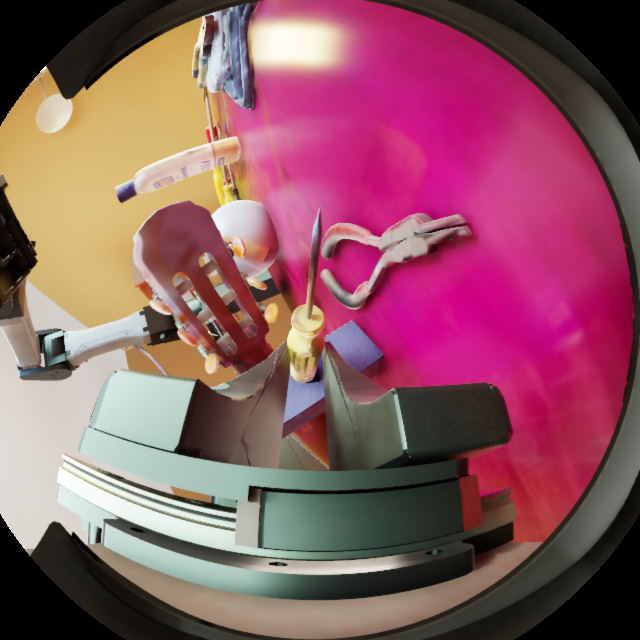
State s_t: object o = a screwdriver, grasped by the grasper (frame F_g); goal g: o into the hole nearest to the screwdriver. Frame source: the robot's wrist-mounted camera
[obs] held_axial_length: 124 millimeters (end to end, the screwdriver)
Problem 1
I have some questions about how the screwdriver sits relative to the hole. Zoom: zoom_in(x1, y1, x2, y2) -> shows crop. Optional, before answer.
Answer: zoom_in(260, 300, 370, 410)
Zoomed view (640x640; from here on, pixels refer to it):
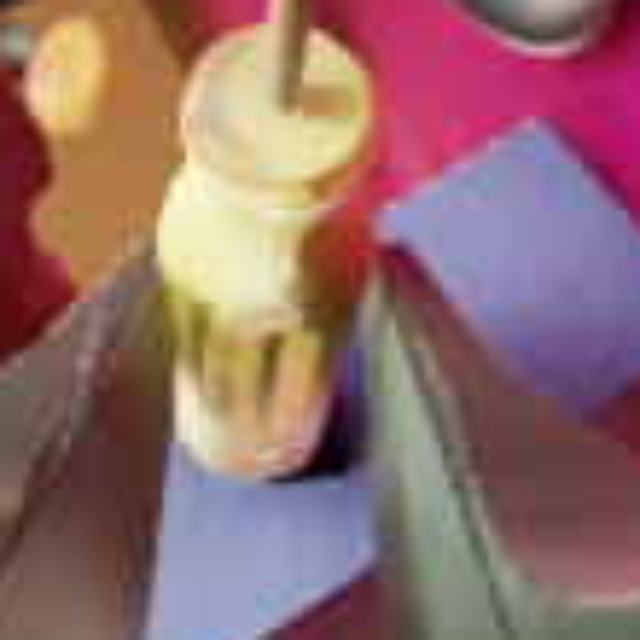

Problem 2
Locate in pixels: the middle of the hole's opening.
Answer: (298, 404)

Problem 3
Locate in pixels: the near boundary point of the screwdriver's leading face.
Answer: (256, 484)

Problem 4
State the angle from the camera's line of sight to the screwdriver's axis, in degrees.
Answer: 22°

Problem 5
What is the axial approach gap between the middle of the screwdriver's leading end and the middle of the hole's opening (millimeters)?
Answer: 1.7 mm

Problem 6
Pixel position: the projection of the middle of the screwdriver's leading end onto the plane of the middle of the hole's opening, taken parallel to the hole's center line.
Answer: (252, 420)

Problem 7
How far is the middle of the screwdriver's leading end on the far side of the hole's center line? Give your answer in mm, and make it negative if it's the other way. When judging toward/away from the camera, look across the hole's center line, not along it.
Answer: -1.6

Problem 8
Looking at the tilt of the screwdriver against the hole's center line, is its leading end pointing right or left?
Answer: left

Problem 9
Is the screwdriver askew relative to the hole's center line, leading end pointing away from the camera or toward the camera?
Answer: away

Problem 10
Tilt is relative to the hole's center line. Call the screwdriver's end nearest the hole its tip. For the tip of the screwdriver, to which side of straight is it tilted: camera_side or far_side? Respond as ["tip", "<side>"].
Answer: ["tip", "far_side"]
